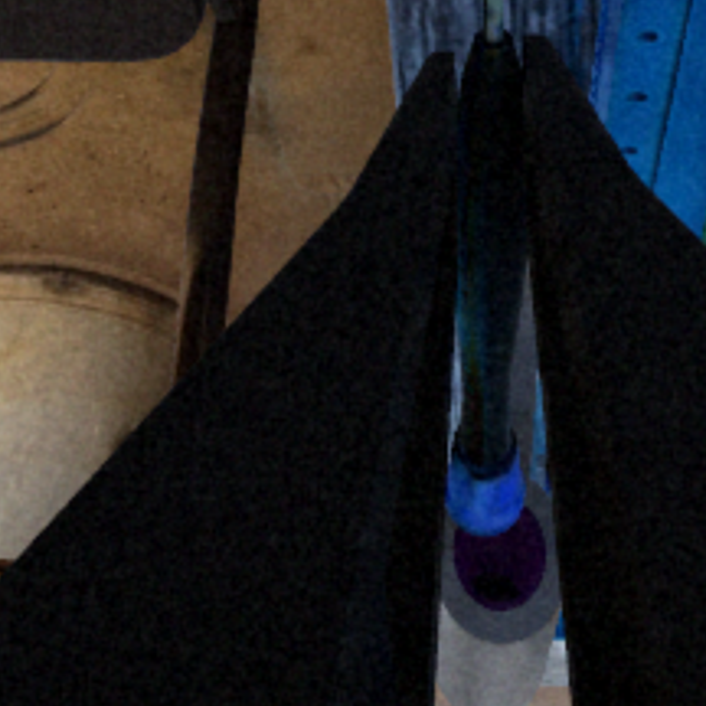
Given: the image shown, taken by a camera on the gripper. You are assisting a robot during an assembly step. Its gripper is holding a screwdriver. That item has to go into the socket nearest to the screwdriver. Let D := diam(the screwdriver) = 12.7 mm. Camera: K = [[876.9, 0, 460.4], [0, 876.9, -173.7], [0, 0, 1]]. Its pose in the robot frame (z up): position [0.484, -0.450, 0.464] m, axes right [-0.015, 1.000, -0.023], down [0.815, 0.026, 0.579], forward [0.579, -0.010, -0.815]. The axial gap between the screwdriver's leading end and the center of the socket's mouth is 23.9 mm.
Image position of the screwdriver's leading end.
(483, 495)

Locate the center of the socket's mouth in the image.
(499, 550)

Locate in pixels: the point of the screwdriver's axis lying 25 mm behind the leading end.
(486, 382)

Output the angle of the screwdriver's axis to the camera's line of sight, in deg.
32

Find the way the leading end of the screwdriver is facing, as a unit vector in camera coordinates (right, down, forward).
[0.00, 0.93, 0.36]

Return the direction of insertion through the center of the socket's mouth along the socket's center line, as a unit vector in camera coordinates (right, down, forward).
[-0.02, 0.81, 0.58]

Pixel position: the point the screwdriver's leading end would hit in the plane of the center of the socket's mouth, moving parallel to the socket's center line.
(479, 546)

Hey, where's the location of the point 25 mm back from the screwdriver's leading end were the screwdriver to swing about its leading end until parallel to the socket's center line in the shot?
(489, 429)

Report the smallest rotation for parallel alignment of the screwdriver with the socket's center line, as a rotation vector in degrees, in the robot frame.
[0, 14, -1]

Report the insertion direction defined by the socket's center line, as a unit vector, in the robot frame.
[1.00, 0.00, 0.00]

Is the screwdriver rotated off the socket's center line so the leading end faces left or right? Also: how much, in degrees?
3° right

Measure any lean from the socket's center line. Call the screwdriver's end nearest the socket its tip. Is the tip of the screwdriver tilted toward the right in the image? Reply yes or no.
yes

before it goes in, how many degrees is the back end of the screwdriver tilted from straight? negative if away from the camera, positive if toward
-14°

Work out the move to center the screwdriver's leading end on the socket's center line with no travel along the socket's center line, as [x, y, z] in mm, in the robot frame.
[0.0, 3.4, 0.4]

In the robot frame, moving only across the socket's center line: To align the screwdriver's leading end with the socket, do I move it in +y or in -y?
+y

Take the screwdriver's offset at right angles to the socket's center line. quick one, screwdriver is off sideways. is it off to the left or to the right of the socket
to the left
